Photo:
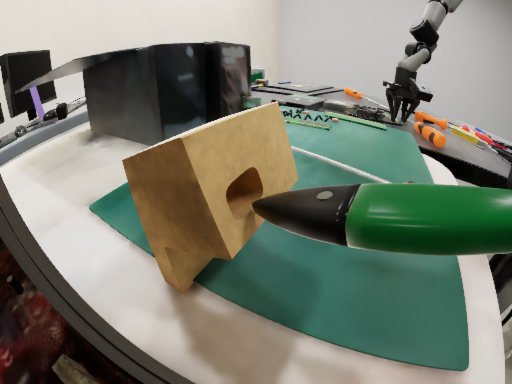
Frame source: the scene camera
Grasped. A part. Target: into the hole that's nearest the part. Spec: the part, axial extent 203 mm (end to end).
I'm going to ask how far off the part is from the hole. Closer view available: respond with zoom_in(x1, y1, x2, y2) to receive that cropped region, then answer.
zoom_in(200, 70, 490, 360)
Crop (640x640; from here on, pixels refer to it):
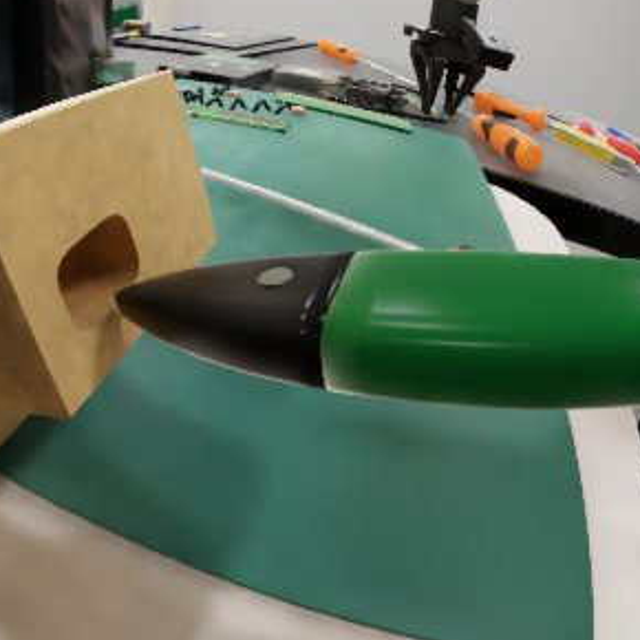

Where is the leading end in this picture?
(116, 301)

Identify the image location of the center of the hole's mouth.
(102, 269)

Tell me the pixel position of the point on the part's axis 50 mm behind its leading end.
(440, 321)

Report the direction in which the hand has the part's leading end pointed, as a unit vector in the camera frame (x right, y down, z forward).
[-0.76, -0.02, 0.65]

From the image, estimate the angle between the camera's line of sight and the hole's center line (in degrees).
53 deg

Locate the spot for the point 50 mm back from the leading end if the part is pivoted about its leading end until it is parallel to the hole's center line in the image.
(442, 291)

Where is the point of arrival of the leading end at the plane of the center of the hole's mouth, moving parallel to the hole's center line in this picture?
(111, 301)

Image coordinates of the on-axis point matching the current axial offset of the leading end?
(108, 269)

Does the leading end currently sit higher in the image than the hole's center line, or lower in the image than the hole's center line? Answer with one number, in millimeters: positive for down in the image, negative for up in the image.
+5.2

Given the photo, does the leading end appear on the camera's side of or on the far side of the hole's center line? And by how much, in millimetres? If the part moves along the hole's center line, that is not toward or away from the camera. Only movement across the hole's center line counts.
Far side, 2.0 mm

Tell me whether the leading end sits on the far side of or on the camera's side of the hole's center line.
Far side

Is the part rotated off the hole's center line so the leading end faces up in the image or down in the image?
Up

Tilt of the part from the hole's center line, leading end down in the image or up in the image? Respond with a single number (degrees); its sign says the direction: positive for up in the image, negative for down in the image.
+4

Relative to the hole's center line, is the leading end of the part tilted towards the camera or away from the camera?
Away

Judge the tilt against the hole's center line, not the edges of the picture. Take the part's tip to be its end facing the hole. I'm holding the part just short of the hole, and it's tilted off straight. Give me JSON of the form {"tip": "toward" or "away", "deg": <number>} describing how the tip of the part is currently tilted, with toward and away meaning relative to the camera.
{"tip": "away", "deg": 6}
